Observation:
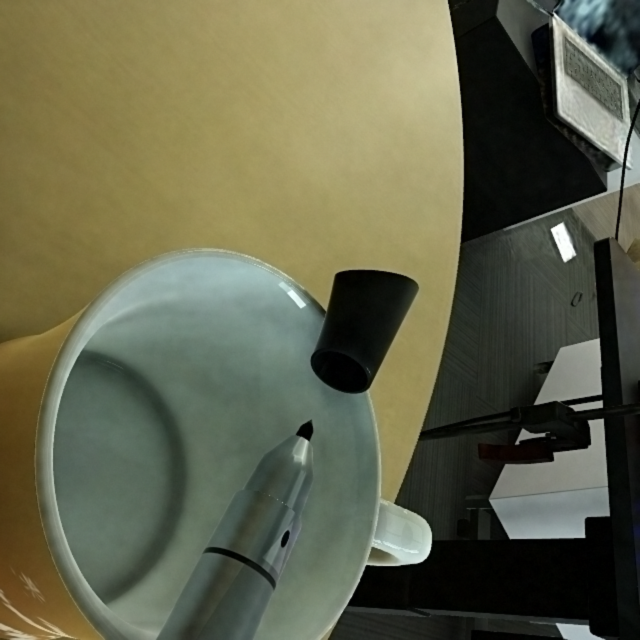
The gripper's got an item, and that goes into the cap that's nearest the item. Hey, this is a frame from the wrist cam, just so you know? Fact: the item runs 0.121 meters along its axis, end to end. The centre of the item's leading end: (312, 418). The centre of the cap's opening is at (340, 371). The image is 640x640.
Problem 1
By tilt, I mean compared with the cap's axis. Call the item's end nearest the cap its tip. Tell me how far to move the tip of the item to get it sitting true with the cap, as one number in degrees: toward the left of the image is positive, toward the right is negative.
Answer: -2°
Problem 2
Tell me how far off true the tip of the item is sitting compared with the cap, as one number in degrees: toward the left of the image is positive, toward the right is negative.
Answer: 2°
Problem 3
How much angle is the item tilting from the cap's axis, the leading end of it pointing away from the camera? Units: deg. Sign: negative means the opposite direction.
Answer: 0
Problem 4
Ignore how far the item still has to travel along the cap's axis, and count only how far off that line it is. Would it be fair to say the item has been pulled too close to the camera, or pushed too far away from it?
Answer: pulled
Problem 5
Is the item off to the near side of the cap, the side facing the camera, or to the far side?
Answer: near
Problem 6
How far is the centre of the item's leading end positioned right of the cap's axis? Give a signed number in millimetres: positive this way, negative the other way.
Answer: -0.8
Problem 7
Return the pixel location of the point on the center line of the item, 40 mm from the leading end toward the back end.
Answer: (230, 587)
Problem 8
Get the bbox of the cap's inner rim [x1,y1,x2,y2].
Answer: [314, 351, 367, 391]
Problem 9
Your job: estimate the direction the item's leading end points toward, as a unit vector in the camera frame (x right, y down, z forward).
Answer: [0.37, -0.67, 0.64]
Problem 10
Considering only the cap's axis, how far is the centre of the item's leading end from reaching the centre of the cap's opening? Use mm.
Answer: 16.6 mm
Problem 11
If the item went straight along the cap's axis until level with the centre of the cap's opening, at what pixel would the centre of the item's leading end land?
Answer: (339, 366)
